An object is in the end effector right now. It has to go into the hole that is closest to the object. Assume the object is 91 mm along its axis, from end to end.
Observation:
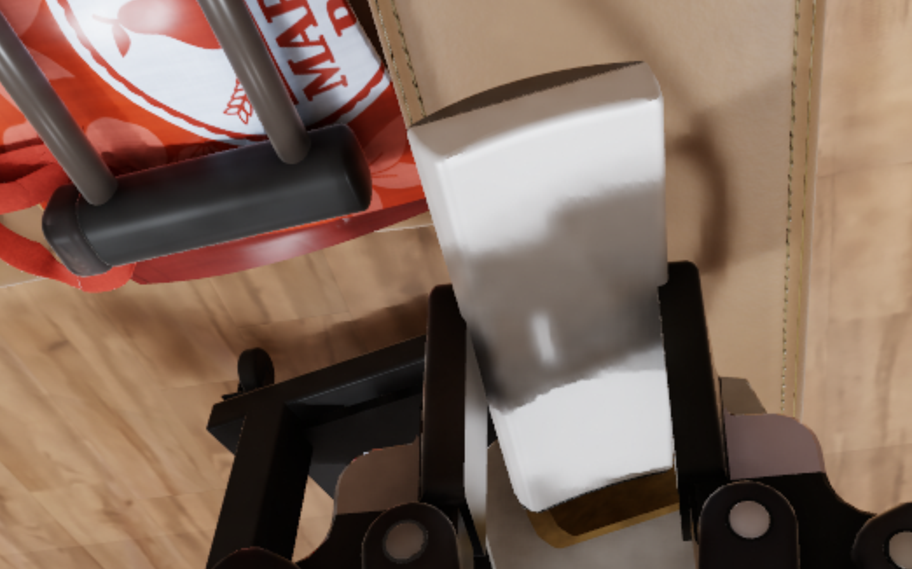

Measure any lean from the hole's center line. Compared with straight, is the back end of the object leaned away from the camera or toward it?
Toward the camera

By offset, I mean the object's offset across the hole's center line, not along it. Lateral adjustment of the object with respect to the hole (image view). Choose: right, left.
Right

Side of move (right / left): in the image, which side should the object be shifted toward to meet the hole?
Right

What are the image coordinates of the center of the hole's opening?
(635, 486)

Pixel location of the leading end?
(595, 477)

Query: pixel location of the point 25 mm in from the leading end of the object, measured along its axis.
(583, 405)

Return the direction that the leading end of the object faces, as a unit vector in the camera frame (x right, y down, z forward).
[0.12, 0.61, 0.79]

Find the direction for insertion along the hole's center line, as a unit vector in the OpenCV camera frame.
[0.15, 0.69, 0.71]

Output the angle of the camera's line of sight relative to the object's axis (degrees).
30 degrees

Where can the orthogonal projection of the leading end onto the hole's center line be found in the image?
(633, 468)

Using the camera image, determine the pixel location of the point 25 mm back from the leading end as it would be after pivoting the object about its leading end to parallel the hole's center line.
(578, 392)

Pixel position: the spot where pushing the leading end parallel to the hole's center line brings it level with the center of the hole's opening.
(598, 494)
